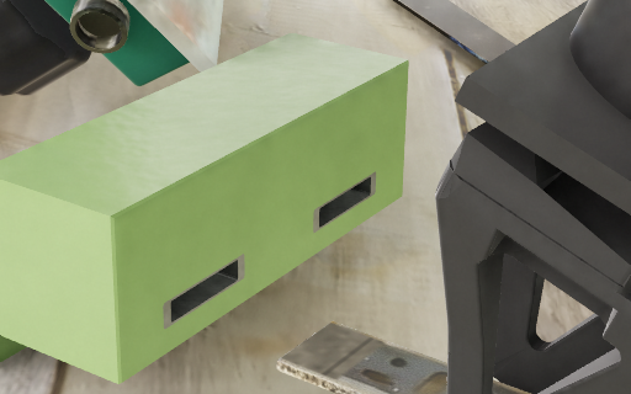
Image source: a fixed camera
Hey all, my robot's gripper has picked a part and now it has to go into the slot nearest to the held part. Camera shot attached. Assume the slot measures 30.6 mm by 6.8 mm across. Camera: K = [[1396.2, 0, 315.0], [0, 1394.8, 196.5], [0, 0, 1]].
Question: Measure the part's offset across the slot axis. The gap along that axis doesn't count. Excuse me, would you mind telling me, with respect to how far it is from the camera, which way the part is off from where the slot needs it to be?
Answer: Too far from the camera
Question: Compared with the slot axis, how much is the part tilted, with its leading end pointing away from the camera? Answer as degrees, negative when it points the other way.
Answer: 0
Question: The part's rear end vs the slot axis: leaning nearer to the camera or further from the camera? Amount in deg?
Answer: 0 degrees
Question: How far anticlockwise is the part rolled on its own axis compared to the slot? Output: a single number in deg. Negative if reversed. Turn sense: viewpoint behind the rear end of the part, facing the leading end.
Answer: -1
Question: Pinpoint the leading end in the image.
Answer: (304, 344)
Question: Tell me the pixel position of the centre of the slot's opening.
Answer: (205, 290)
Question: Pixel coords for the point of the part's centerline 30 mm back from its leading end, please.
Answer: (399, 380)
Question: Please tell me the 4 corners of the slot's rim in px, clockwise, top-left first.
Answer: (170, 301), (237, 259), (238, 280), (171, 323)
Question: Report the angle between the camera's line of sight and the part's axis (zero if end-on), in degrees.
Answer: 62 degrees
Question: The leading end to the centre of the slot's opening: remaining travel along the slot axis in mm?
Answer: 33.1 mm
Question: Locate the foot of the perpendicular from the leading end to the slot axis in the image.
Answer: (302, 325)
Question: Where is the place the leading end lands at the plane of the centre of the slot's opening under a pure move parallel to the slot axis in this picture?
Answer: (208, 309)
